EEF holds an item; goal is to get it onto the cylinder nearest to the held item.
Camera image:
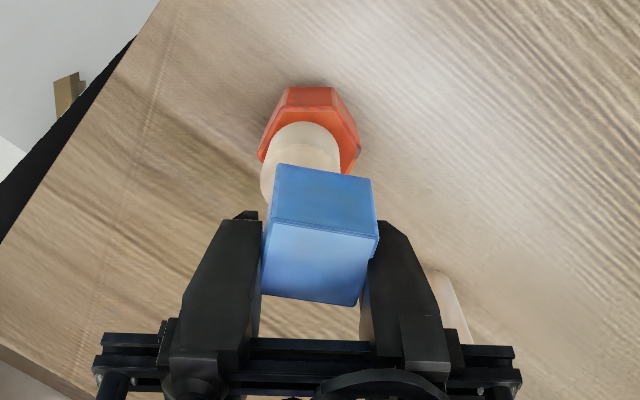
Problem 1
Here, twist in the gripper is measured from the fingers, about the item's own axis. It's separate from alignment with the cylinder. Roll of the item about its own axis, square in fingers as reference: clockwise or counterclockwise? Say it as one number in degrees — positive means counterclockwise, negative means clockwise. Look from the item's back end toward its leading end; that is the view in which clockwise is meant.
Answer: -9
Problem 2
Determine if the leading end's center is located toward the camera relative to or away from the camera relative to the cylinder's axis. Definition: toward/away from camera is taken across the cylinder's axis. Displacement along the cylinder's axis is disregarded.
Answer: Toward
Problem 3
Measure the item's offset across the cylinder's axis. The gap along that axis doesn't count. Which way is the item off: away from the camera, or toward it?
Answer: toward
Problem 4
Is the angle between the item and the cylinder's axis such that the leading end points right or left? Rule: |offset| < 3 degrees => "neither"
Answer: neither
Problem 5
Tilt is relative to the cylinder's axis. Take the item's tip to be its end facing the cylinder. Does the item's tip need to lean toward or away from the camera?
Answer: It needs to lean away from the camera.
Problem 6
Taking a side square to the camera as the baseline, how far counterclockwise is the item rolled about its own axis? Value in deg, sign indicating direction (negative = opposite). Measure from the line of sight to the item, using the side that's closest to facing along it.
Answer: -11
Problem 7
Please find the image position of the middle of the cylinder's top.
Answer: (300, 183)
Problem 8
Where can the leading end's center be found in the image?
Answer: (315, 205)
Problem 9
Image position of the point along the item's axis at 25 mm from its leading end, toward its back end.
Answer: (315, 258)
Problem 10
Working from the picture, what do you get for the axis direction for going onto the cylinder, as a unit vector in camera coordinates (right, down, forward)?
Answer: [0.00, -0.39, 0.92]
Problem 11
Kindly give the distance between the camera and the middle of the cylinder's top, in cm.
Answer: 19.4 cm
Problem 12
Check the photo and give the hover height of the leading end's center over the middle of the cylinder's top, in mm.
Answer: 21.2 mm
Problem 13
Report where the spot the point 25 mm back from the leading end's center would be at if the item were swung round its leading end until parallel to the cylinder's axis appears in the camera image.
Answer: (315, 241)
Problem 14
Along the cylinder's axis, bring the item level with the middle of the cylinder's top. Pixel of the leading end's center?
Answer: (316, 181)
